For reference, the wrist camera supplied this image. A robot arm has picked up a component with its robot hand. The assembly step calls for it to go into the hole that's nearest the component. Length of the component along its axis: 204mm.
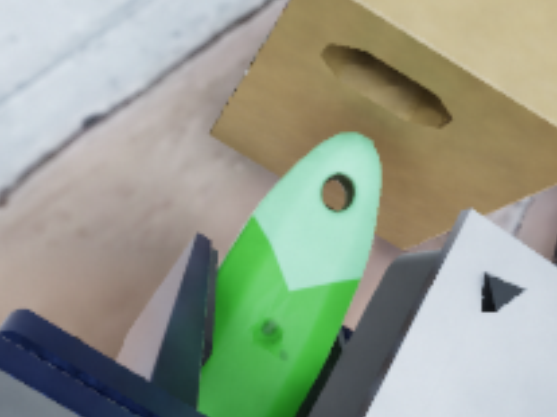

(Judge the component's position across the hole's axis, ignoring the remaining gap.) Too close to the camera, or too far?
Too far.
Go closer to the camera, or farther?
Closer.
